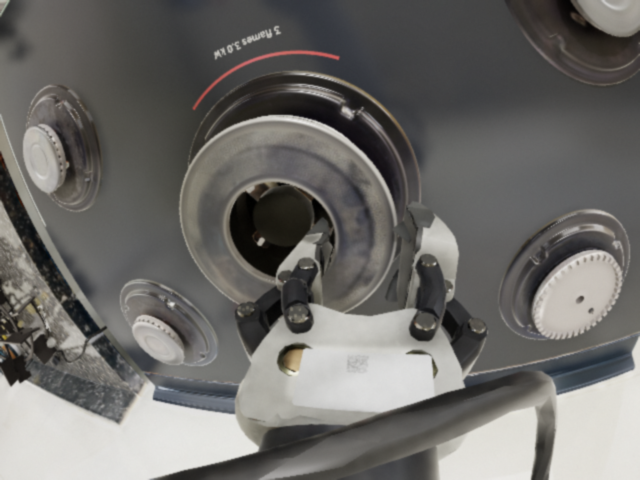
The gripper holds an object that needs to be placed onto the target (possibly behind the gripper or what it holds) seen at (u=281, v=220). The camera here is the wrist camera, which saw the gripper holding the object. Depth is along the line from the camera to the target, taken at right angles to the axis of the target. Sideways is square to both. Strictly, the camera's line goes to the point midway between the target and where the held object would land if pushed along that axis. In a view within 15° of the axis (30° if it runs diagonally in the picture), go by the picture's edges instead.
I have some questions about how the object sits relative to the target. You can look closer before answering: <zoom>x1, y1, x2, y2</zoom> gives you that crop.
<zoom>160, 40, 510, 390</zoom>
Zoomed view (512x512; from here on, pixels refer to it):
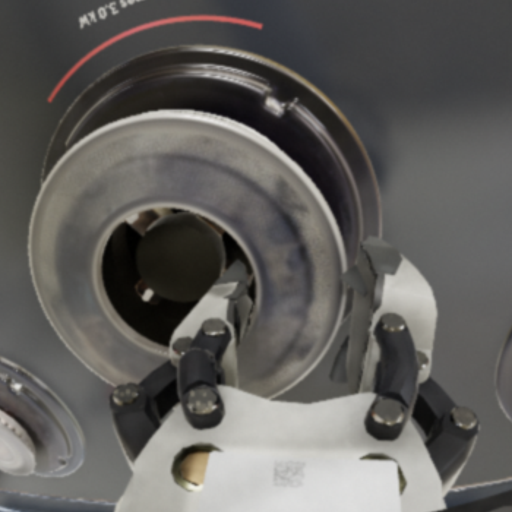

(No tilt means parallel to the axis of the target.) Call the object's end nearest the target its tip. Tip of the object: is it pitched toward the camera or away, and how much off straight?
Away, 2.8°

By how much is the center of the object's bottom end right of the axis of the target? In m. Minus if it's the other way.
0.004

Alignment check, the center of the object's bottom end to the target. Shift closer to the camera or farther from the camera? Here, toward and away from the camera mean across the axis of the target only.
farther

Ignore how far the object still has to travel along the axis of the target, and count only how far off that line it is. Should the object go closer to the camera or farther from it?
Farther
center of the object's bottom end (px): (176, 282)
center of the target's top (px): (177, 264)
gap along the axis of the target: 0.020 m
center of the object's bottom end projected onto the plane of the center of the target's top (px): (189, 259)
